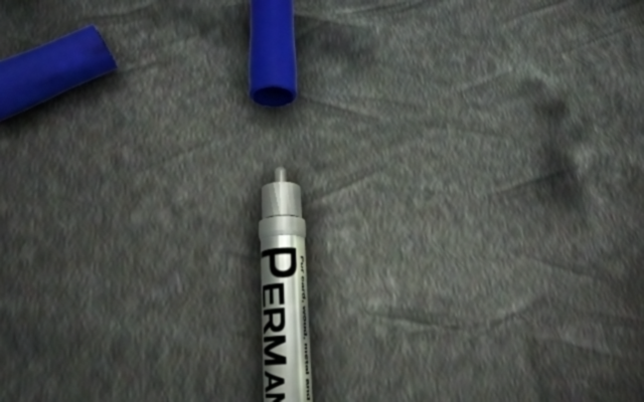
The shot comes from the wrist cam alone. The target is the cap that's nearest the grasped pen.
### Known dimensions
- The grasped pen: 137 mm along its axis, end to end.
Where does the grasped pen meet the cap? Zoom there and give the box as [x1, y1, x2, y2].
[170, 80, 450, 360]
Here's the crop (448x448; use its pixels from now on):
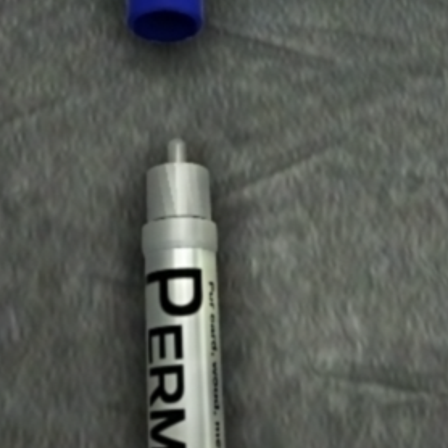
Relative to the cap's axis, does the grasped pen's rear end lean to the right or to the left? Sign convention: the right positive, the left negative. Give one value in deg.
+1
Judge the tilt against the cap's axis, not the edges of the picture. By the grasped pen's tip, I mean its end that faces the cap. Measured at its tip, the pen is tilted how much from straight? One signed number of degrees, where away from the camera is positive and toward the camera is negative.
+3°
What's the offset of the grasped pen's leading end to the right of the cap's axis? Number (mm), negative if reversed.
+2.0
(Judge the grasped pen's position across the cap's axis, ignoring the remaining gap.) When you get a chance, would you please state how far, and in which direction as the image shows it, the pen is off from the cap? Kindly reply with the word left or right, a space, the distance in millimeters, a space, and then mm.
right 2.0 mm
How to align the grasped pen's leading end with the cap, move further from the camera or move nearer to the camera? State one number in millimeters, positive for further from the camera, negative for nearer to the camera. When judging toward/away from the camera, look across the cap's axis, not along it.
-0.1
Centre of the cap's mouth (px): [165, 26]
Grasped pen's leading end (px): [176, 138]
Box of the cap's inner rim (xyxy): [132, 10, 198, 41]
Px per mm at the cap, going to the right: 4.6
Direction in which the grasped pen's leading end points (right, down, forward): [-0.06, -0.95, 0.31]
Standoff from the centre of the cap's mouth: 26.0 mm
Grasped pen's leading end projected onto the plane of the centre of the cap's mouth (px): [174, 26]
